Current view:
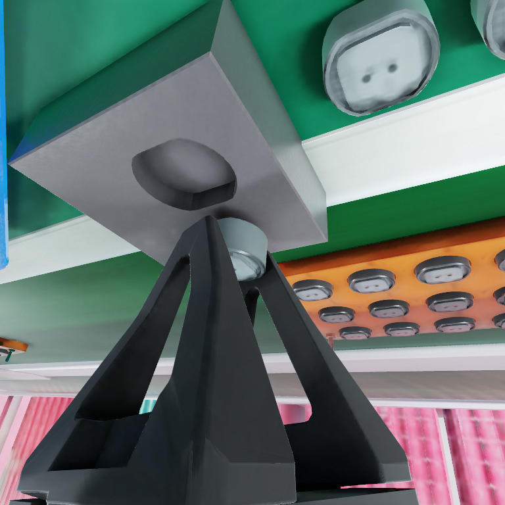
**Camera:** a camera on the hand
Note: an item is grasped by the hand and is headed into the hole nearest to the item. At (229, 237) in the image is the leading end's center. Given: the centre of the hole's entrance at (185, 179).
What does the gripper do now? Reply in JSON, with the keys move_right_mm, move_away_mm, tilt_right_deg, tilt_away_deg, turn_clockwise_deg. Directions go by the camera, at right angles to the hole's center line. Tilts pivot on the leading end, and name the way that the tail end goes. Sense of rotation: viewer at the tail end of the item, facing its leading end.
{"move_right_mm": -17.9, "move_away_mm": -19.5, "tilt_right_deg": 0, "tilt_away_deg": -1, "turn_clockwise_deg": 0}

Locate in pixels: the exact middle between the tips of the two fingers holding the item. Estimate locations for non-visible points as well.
(228, 241)

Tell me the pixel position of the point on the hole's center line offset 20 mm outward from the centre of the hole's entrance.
(173, 232)

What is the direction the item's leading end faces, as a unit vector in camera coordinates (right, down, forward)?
[0.09, -0.87, 0.48]

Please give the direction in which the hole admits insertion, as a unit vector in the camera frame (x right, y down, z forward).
[0.08, -0.86, 0.50]

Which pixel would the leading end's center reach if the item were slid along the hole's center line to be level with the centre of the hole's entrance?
(231, 223)
